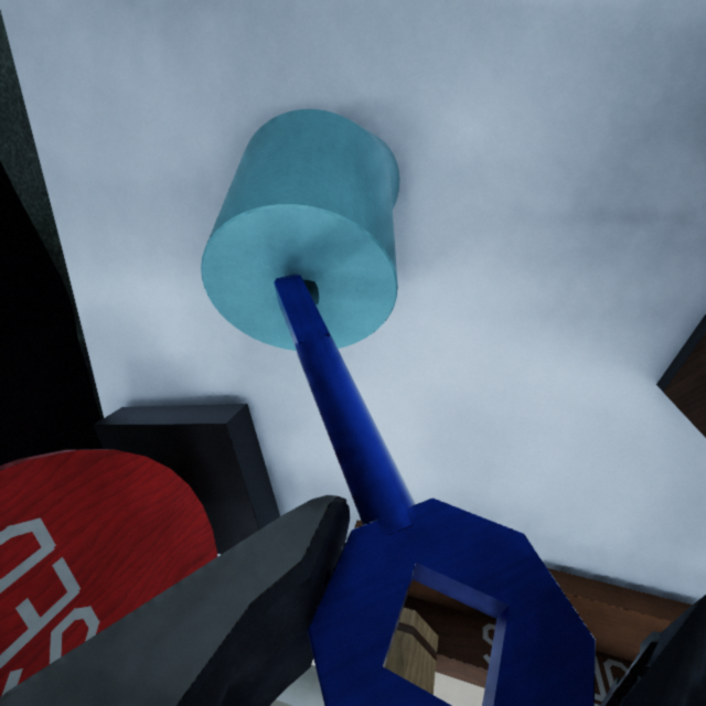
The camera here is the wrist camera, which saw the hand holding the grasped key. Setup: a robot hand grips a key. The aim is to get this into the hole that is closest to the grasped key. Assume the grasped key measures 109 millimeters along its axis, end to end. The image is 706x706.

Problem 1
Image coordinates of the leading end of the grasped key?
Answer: (287, 284)
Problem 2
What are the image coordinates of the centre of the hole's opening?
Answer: (300, 293)
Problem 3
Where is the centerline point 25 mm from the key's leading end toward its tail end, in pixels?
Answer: (310, 336)
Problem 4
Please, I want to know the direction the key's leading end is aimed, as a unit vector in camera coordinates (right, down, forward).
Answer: [-0.35, -0.64, 0.68]
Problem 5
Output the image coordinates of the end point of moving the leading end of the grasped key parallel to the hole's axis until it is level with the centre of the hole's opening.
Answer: (288, 279)
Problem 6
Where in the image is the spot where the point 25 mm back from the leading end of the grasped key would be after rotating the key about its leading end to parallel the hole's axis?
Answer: (274, 351)
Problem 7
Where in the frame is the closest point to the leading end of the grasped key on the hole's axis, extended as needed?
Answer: (300, 298)
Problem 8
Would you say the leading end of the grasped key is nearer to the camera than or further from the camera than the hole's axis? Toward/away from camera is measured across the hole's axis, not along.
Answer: Nearer
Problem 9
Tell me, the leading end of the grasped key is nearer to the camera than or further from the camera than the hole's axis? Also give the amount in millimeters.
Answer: 4.9 mm nearer
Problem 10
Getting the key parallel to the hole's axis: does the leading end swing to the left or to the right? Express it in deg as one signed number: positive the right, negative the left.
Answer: 19
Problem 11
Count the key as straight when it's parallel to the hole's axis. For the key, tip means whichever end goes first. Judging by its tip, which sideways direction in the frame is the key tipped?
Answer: Left
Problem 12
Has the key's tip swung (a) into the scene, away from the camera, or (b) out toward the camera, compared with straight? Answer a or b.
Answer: a
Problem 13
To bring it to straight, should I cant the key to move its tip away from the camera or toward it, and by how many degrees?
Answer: Tip toward the camera, 14°
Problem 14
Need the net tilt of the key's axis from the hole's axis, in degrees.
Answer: 23
